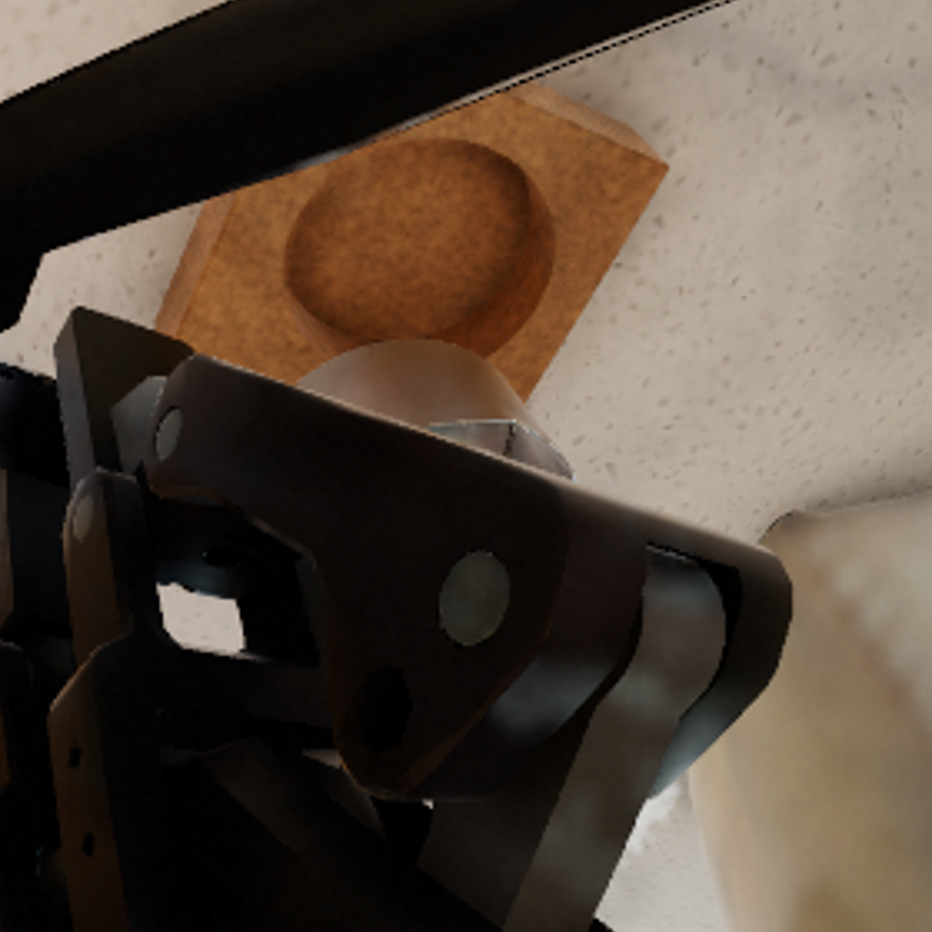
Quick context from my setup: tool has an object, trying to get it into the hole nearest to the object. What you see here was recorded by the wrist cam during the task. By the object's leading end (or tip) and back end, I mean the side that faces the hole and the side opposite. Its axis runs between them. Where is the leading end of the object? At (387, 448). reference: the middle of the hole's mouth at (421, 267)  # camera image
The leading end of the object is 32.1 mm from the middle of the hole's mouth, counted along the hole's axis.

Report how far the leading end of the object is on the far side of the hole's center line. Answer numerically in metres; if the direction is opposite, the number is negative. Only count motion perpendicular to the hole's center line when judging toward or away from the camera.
0.0143

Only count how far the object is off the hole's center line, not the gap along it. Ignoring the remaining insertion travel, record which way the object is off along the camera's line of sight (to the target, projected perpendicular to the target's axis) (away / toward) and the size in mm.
Away, 14.3 mm

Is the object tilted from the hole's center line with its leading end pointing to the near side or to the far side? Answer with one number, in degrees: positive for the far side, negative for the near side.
-2

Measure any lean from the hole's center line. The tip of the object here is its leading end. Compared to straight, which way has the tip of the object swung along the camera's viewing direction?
Toward the camera

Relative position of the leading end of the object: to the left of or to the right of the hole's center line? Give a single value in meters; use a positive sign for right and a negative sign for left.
-0.0187

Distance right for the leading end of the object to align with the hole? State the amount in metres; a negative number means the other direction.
0.0187

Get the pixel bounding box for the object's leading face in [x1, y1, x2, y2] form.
[252, 334, 516, 546]

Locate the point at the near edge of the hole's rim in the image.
(378, 147)

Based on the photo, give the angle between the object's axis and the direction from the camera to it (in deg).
43°

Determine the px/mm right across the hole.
4.9

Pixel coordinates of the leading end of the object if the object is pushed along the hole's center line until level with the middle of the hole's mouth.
(357, 353)
